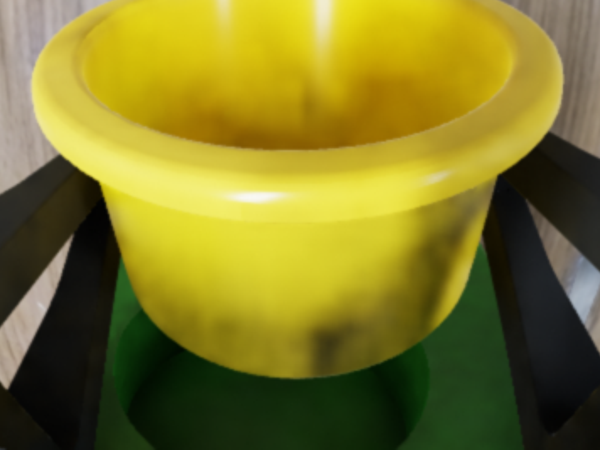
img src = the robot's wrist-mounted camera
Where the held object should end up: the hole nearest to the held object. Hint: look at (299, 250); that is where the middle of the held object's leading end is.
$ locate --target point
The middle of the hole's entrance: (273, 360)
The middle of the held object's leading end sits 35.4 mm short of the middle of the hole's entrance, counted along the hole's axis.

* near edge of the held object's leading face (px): (289, 383)
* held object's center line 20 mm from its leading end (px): (298, 170)
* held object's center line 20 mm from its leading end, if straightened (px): (307, 166)
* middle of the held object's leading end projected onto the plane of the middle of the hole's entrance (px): (286, 363)
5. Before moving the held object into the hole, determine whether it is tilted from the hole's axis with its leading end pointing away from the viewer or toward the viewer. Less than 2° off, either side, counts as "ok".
away
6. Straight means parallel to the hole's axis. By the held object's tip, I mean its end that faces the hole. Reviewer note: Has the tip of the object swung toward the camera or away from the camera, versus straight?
The tip has swung 5° away from the camera.
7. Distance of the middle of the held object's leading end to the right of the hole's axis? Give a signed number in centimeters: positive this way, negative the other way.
0.32
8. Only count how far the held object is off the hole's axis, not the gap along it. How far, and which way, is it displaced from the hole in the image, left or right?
3.2 mm right
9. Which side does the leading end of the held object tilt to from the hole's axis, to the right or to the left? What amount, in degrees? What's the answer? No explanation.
4° right
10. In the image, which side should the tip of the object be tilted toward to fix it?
Left
